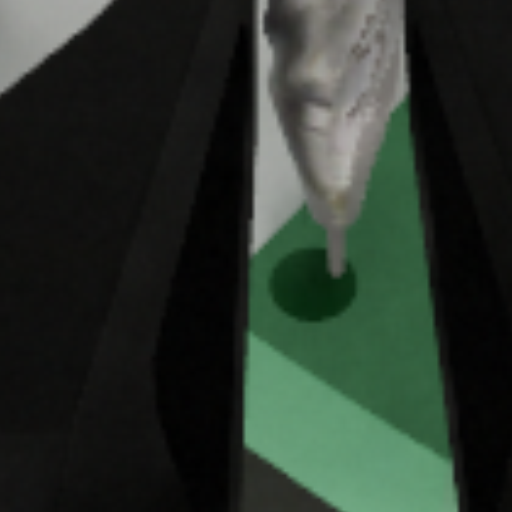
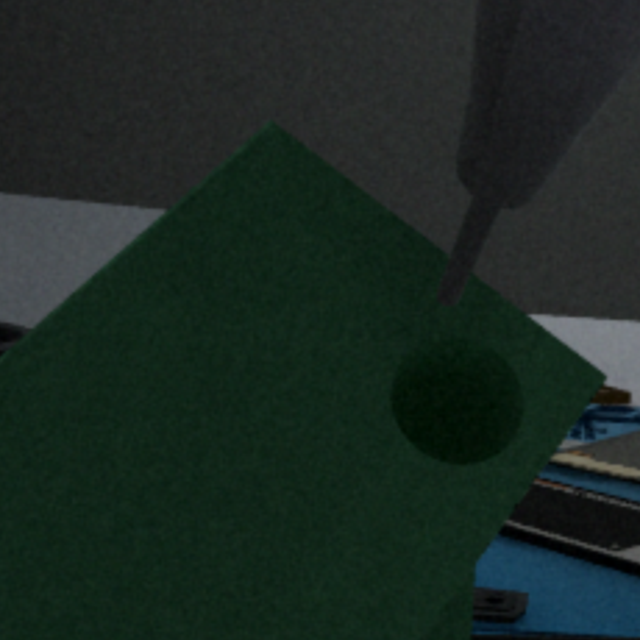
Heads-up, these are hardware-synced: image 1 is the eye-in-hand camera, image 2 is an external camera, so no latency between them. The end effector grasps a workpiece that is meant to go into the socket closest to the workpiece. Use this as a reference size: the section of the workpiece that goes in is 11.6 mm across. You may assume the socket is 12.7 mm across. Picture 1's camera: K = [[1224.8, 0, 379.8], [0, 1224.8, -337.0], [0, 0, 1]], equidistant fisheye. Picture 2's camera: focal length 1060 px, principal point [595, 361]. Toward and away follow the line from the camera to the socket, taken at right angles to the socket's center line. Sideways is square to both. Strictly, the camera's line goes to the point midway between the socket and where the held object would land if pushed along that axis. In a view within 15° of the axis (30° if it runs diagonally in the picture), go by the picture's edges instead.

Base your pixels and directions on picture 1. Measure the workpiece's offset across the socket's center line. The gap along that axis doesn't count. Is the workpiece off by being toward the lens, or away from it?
Toward the lens, 4.7 mm.
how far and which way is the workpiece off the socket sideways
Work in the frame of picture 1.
3.4 mm right
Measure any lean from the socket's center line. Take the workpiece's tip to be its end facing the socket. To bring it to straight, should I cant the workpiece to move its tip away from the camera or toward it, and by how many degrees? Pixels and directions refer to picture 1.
Tip toward the camera, 4°
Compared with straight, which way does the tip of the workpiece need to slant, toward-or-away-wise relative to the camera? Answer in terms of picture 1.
Toward the camera
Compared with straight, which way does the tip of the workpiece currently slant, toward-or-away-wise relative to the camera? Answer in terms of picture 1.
Away from the camera
